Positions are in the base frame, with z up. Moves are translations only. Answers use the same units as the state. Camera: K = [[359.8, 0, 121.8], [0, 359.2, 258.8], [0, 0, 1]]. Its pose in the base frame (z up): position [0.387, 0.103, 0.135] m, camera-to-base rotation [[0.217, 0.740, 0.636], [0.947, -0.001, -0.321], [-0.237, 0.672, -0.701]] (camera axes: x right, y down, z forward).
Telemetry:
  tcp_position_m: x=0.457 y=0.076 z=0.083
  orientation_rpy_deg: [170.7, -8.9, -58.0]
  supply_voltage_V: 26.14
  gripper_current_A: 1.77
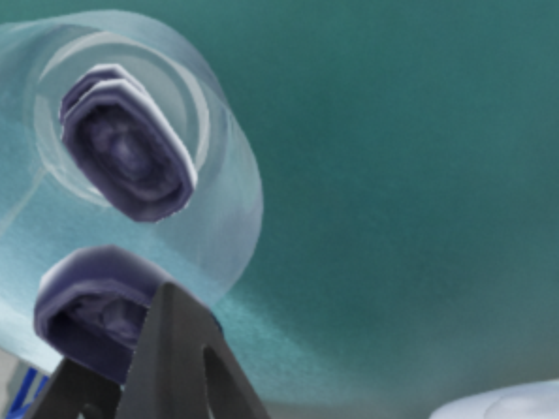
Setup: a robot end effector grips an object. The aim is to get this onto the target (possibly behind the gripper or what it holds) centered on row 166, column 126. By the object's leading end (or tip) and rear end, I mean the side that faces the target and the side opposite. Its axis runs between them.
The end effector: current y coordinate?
0.076 m
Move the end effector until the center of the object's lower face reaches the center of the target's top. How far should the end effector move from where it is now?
x=-0.016 y=-0.010 z=-0.047
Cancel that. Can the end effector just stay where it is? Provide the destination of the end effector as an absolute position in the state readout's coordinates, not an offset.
x=0.457 y=0.076 z=0.083
